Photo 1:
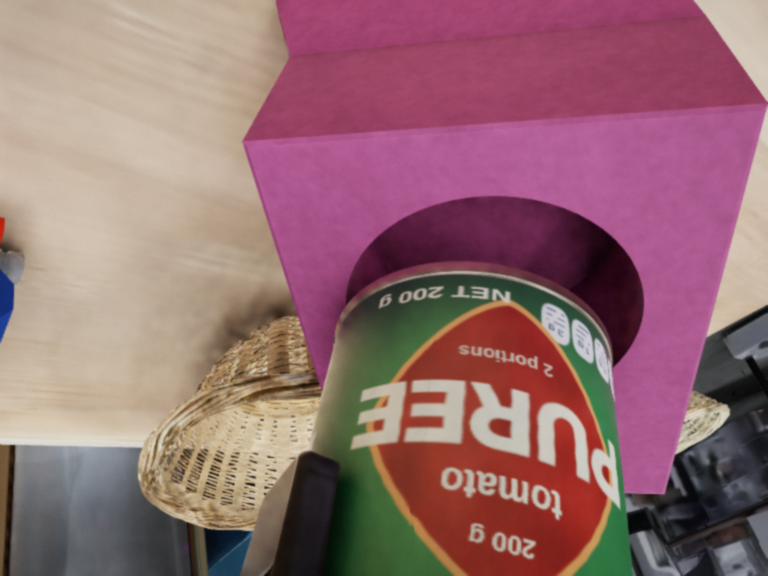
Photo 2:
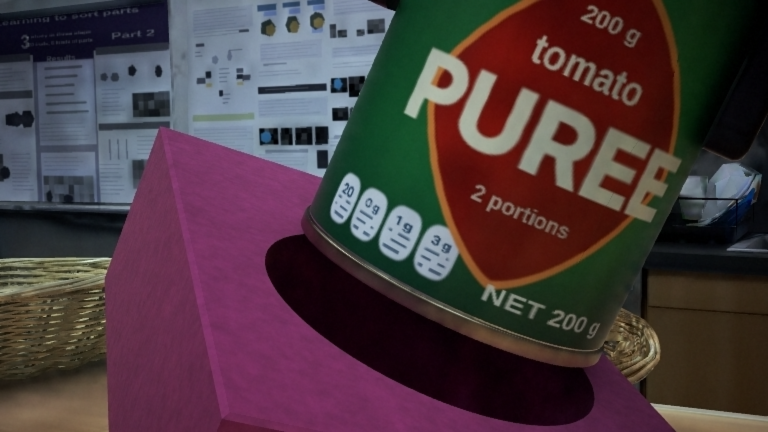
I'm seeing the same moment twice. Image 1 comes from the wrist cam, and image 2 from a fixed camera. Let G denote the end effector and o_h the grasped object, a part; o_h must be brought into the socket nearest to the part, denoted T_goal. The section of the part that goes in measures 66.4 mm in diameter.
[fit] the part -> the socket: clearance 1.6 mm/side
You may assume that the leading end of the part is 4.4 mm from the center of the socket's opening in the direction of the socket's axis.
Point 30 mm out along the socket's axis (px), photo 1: [489, 420]
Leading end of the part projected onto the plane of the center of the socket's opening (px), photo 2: [440, 304]
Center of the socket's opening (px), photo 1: [489, 318]
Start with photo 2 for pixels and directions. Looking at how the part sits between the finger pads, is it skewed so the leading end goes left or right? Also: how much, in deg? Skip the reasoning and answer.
0°
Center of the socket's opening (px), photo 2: [431, 318]
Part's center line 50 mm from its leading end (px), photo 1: [453, 564]
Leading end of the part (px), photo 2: [448, 286]
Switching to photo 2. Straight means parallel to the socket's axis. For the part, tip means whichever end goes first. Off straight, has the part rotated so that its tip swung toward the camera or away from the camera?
Toward the camera
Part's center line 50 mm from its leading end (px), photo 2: [554, 60]
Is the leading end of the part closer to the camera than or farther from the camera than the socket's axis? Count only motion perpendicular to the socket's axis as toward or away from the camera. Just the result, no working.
Farther
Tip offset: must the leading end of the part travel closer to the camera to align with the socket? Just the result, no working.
Yes
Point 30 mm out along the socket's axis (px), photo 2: [495, 182]
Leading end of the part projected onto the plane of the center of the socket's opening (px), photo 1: [469, 343]
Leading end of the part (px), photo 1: [468, 356]
